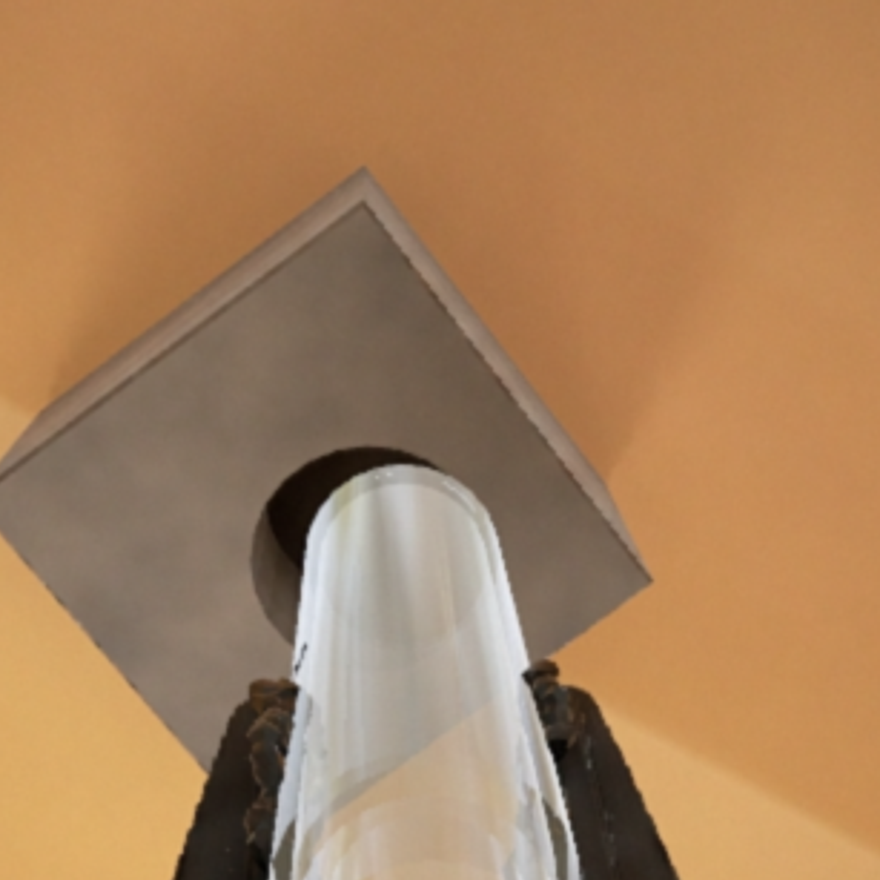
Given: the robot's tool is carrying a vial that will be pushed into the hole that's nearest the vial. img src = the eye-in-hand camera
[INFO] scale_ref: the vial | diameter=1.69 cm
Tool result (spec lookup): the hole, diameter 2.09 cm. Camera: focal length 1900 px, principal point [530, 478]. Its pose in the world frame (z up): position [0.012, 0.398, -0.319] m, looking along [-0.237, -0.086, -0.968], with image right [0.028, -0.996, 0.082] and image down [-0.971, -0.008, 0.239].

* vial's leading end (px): [402, 555]
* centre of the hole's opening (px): [369, 561]
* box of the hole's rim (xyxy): [250, 445, 487, 673]
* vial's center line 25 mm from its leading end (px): [408, 645]
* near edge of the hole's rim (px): [365, 445]
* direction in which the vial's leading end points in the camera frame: [-0.08, -0.23, 0.97]
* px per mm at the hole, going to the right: 11.3
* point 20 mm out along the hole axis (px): [369, 632]
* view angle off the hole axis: 16°
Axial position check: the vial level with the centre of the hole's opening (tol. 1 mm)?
yes
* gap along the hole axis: 0.02 cm
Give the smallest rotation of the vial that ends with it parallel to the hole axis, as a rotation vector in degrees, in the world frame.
[0, 0, 0]
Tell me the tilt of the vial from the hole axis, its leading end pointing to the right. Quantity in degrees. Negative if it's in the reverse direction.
0
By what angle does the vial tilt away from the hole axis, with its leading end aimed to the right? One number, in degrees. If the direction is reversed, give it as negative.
0
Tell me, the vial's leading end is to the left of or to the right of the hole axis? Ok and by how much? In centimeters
0.29 cm right
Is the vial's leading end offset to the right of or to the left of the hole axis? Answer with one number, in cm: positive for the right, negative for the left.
0.29
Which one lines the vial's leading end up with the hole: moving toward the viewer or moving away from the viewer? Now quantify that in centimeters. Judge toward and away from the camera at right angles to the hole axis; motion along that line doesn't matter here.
0.05 cm away
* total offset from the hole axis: 0.30 cm
